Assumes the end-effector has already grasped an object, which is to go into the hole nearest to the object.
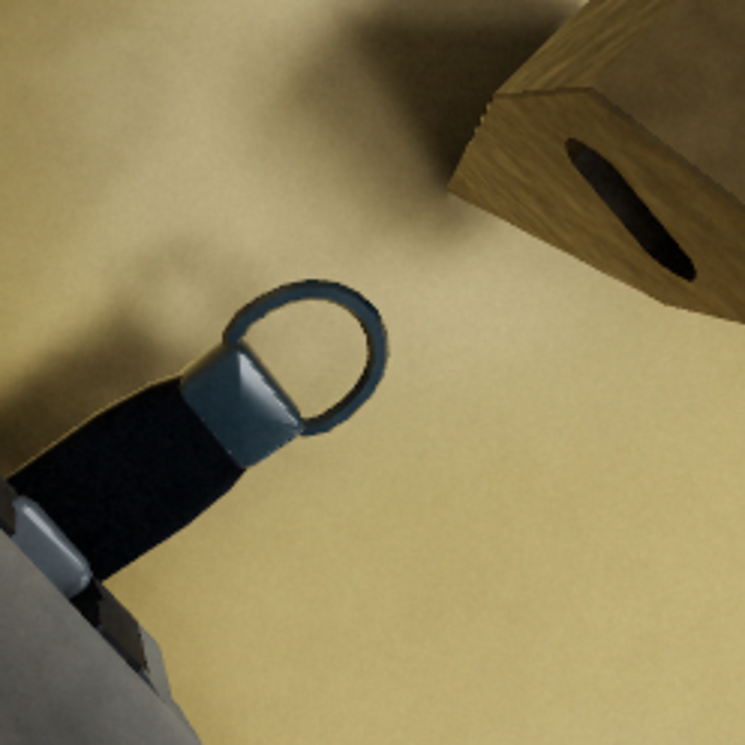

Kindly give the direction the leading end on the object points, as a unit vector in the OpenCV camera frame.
[0.79, -0.57, -0.23]

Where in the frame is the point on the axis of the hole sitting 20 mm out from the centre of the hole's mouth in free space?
(501, 335)

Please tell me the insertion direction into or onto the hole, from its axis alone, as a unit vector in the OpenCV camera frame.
[0.71, -0.70, -0.06]

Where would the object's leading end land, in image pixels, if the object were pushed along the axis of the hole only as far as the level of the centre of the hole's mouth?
(525, 163)

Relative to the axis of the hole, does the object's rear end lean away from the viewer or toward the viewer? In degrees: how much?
8° away

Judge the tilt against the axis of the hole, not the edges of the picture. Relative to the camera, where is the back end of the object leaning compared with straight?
Away from the camera

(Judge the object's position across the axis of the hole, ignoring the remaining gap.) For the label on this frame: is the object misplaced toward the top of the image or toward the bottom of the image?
Top

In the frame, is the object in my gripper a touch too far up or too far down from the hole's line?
up

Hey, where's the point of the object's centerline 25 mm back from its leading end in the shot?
(217, 417)

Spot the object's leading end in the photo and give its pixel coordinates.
(377, 308)

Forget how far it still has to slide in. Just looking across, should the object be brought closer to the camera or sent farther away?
closer

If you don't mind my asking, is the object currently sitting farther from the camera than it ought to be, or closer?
farther

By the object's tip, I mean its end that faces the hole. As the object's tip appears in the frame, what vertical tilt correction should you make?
Tip tilted up

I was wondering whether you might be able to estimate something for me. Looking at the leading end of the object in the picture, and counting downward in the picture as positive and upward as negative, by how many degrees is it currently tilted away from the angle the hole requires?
+10°

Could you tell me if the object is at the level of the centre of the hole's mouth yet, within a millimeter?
No

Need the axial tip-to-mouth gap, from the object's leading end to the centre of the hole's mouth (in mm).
25.9

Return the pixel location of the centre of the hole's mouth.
(630, 211)
